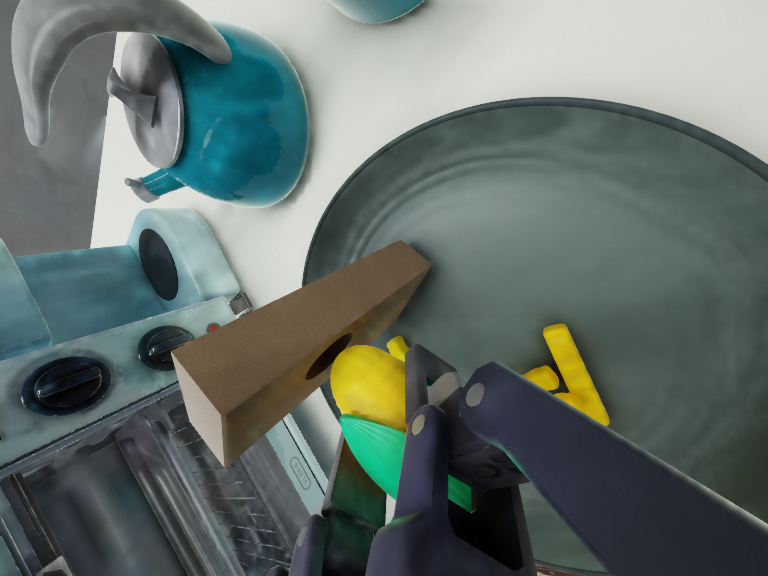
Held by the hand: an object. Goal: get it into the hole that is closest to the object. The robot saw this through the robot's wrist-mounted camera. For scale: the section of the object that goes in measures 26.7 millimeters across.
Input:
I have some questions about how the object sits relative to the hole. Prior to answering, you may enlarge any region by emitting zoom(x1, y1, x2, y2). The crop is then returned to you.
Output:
zoom(260, 300, 400, 440)
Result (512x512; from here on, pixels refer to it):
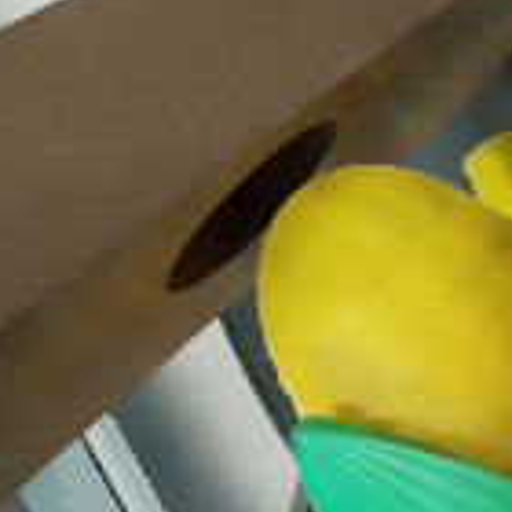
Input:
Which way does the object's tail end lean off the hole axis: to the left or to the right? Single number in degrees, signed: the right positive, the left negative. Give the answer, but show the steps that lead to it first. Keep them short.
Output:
Leading end at [292, 199]
30 mm back along its center line: [477, 386]
If it were straight, that would be at [478, 384]
The difference has a component of 2.5 px to the left
At about 9.38 px/mm, that's 2.5 / 9.38 = 0.3 mm
Its tail end leans asin(0.3 / 30) = 1° that way, so its leading end points to the right
=> -1
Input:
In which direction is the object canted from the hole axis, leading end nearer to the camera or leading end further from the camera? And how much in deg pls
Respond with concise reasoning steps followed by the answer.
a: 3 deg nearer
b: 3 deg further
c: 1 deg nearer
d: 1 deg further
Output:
If it were straight, the object would be seen about 78° from end-on
It's seen about 75° from end-on
Its tail end leans 78 - 75 = 3° nearer to the camera, so its leading end points further from the camera
=> b
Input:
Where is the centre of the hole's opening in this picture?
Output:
[256, 205]
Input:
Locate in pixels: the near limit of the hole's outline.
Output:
[234, 186]
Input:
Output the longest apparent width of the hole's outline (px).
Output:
238
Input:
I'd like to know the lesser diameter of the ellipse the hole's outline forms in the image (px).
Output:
51
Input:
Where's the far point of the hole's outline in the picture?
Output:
[273, 221]
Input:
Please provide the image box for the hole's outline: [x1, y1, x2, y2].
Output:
[166, 120, 337, 293]
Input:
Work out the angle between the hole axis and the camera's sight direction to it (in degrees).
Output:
77
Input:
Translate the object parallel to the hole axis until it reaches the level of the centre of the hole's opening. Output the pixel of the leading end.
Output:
[274, 182]
